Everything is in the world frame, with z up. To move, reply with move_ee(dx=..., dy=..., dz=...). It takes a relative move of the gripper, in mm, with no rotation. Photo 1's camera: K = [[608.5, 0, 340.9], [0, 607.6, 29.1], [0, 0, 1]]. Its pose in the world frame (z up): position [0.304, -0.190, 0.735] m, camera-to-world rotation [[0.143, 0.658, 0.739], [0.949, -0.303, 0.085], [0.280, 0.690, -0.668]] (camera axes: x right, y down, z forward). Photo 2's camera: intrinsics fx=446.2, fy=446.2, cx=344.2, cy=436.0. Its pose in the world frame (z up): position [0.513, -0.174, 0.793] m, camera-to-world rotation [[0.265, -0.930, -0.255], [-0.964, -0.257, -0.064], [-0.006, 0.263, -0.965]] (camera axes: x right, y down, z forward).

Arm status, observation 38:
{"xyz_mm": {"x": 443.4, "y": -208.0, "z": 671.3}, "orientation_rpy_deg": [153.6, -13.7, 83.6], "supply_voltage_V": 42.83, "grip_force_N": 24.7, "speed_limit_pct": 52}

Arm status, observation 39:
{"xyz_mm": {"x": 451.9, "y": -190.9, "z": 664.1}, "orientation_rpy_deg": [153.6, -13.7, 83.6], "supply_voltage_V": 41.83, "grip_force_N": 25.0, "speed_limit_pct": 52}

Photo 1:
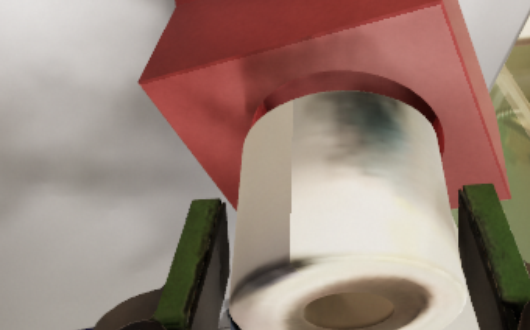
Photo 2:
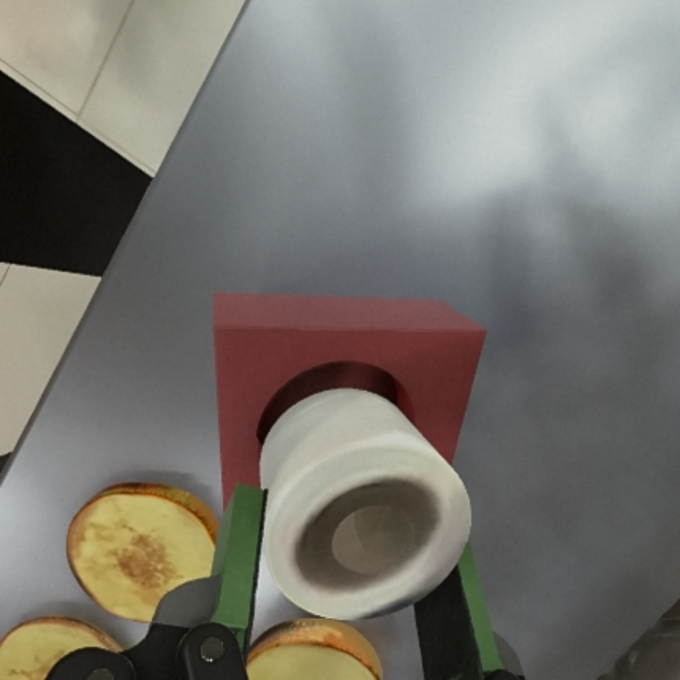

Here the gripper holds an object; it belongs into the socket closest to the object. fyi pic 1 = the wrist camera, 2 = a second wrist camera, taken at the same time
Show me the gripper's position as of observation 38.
{"x": 443.4, "y": -208.0, "z": 671.3}
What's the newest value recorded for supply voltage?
41.83 V
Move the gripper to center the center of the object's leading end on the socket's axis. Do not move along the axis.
move_ee(dx=5.9, dy=0.1, dz=1.3)
